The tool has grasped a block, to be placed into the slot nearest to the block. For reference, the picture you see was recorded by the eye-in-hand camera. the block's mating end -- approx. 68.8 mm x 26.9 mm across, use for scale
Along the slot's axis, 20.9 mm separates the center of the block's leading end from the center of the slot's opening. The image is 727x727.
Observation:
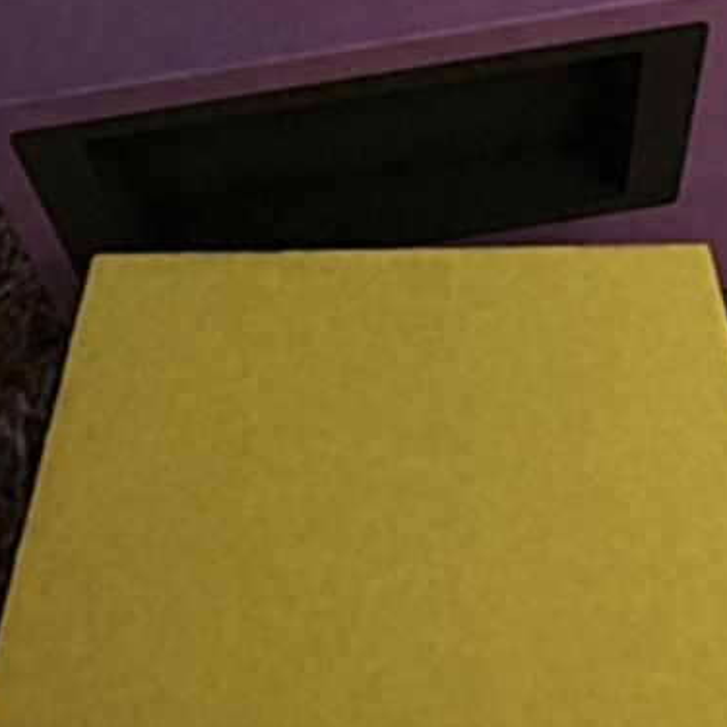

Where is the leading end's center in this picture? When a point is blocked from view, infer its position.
[400, 314]
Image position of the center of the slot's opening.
[374, 171]
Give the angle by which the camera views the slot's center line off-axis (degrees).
47
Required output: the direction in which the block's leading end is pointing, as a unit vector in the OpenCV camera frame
[0.01, -0.73, 0.68]
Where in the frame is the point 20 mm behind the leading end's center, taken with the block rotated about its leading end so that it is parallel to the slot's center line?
[428, 466]
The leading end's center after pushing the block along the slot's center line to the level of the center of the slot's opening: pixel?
[377, 187]
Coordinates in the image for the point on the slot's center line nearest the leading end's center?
[398, 299]
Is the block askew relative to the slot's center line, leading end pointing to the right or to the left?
Right
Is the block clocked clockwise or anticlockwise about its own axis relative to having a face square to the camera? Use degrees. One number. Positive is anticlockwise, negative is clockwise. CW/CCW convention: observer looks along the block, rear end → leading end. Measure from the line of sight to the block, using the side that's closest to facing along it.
1
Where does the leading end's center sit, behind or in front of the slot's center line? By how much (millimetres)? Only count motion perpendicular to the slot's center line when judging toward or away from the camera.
3 mm behind
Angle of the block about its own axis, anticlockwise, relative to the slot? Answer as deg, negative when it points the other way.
-3
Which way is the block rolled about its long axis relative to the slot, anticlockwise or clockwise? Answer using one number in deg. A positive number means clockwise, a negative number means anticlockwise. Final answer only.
3
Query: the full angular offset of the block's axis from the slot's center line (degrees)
8
